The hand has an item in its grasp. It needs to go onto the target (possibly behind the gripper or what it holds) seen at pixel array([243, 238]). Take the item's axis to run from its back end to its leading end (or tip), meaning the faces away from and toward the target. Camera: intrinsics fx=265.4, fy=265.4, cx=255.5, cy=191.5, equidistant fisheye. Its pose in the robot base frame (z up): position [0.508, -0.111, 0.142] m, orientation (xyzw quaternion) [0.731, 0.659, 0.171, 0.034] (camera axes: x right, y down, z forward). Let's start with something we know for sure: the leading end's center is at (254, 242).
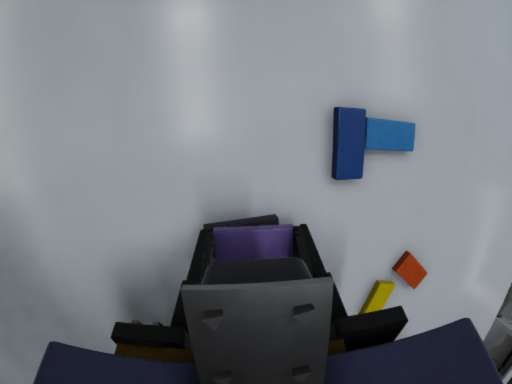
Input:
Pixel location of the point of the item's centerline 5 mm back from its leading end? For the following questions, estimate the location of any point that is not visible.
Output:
(254, 245)

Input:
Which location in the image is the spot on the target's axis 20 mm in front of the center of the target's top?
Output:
(249, 255)

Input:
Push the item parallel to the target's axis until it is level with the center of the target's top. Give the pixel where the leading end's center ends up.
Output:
(251, 236)

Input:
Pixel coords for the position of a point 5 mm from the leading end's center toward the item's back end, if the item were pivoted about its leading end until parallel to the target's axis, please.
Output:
(256, 246)

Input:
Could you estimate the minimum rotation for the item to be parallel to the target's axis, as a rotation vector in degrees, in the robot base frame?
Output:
[-10, 6, 0]

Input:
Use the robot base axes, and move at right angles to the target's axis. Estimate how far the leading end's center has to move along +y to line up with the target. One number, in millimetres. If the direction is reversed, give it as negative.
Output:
-5.0

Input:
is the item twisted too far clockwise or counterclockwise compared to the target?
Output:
clockwise

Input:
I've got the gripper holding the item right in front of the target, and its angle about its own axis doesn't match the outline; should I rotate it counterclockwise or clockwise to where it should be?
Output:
Rotate it 3° counterclockwise.

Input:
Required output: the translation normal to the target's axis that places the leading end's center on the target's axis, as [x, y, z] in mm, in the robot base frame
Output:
[0.3, -5.0, 0.0]

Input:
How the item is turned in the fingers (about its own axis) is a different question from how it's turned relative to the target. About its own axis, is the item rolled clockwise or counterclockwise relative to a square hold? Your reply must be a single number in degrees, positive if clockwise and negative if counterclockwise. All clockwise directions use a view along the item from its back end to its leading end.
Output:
1

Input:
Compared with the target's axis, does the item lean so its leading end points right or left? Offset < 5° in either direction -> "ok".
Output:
Right

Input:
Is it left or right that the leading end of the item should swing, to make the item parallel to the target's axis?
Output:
Left

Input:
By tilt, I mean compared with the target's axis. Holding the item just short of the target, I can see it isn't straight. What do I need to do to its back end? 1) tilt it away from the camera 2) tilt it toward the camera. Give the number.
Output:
1

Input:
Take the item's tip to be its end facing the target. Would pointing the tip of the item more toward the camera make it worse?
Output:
No
